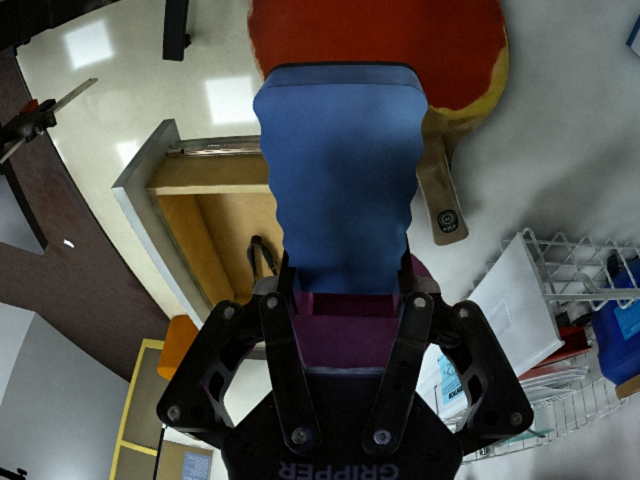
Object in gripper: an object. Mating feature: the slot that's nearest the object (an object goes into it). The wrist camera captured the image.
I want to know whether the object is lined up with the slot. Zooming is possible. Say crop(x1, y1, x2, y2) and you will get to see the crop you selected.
crop(160, 20, 520, 380)
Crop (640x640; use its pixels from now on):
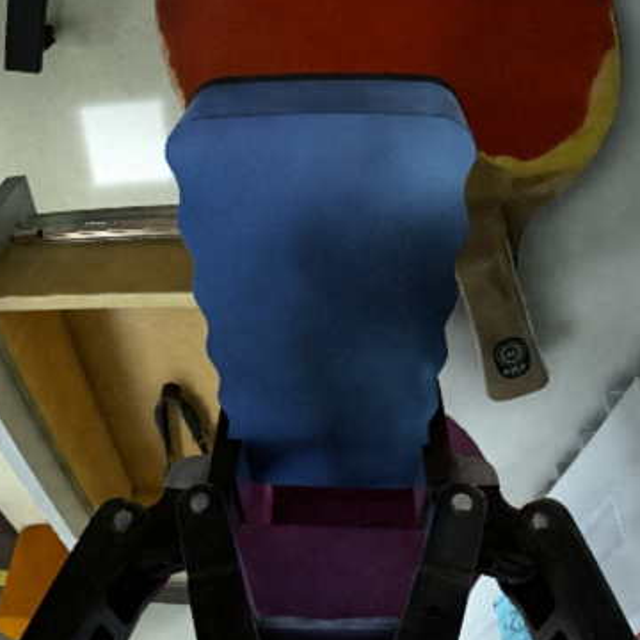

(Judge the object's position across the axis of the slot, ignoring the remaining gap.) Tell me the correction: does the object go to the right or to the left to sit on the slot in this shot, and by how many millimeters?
To the right, 6.0 millimeters

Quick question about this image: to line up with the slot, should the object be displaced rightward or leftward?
It should be displaced rightward.

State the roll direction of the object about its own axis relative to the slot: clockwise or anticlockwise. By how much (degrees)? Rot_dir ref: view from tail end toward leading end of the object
0 degrees

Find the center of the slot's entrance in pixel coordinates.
x=349, y=494

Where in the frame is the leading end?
x=330, y=457

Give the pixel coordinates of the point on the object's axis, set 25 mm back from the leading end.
x=329, y=402

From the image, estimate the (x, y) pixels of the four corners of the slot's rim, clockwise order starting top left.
x=267, y=460, x=432, y=465, x=436, y=529, x=259, y=523

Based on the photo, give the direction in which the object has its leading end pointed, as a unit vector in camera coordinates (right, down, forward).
[0.07, 0.66, 0.75]

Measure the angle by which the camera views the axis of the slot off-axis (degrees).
31

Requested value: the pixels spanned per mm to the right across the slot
3.1

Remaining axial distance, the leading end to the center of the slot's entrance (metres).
0.0216 m

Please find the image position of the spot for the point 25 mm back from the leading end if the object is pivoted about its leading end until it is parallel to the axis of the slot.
x=330, y=402

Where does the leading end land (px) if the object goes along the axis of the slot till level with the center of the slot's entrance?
x=330, y=495
